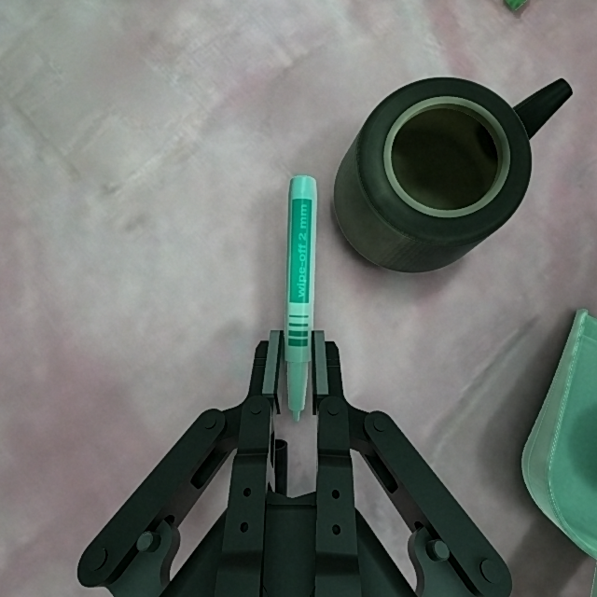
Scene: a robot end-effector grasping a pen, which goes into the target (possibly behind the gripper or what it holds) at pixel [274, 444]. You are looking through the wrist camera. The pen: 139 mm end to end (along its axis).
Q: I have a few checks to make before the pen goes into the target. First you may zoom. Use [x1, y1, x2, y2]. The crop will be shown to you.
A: [240, 370, 390, 520]
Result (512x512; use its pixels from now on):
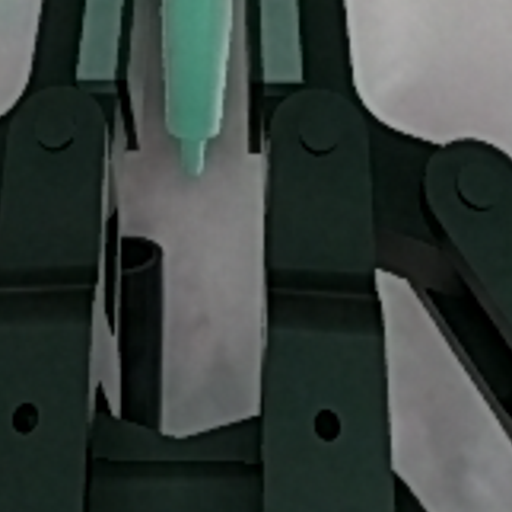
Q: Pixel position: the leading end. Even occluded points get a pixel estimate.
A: (192, 174)
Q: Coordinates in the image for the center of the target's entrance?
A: (119, 254)
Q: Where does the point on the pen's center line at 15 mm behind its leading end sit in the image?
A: (194, 88)
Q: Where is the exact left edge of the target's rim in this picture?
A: (86, 256)
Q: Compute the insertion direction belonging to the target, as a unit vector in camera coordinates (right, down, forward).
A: [0.02, 1.00, -0.05]
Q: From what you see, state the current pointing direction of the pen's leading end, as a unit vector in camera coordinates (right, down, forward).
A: [-0.03, 1.00, 0.05]
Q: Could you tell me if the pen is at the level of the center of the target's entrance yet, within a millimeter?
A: no
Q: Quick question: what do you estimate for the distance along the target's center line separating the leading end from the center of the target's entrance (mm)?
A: 18.3
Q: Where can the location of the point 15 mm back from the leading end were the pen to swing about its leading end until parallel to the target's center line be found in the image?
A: (190, 85)
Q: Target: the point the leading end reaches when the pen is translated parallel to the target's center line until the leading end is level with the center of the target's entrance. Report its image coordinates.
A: (194, 284)
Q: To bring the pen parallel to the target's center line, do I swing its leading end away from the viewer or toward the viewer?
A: toward
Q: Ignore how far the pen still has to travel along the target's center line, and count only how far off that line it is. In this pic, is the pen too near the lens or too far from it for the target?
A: Too near
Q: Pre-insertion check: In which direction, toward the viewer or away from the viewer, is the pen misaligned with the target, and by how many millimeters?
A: Toward the viewer, 12.5 mm
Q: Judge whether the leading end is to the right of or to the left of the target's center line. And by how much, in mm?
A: 13.1 mm right
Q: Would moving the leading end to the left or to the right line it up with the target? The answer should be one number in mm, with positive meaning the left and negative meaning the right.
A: +13.1
